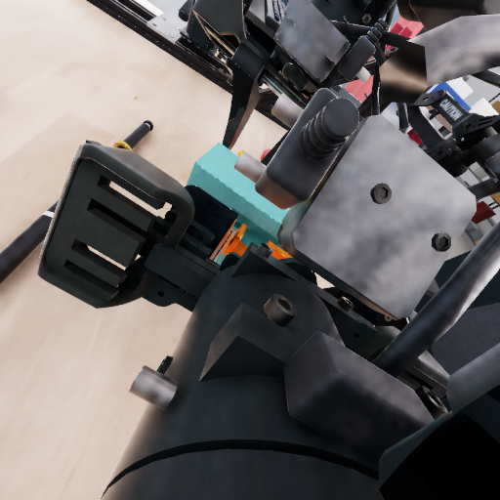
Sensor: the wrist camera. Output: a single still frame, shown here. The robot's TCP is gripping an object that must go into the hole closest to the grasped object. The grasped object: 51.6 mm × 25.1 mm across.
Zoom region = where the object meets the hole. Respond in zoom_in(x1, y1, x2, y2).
zoom_in(190, 180, 340, 330)
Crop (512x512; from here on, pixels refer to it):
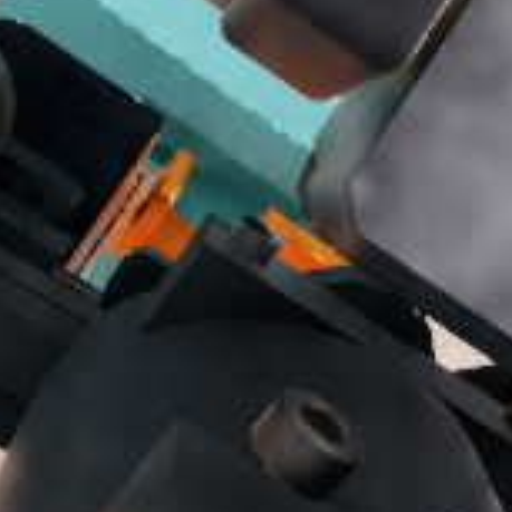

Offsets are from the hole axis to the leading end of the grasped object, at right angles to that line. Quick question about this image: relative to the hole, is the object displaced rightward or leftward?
It's displaced rightward.

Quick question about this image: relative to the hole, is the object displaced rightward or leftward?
It's displaced rightward.

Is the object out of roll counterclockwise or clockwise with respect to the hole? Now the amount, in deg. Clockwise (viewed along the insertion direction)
counterclockwise, 0.4 degrees

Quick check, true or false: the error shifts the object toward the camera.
False

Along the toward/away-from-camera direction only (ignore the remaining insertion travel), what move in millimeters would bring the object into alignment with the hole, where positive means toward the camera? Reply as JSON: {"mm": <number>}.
{"mm": 4}

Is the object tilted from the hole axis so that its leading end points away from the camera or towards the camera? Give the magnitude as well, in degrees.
away, 0.4 degrees

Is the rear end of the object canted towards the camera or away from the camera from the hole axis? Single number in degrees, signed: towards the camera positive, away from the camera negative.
+0.4
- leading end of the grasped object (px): (244, 232)
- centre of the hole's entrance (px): (208, 193)
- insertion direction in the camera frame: [0.32, -0.67, 0.67]
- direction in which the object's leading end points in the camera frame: [0.32, -0.67, 0.67]
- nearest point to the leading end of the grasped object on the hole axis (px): (204, 200)
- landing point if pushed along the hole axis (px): (247, 224)
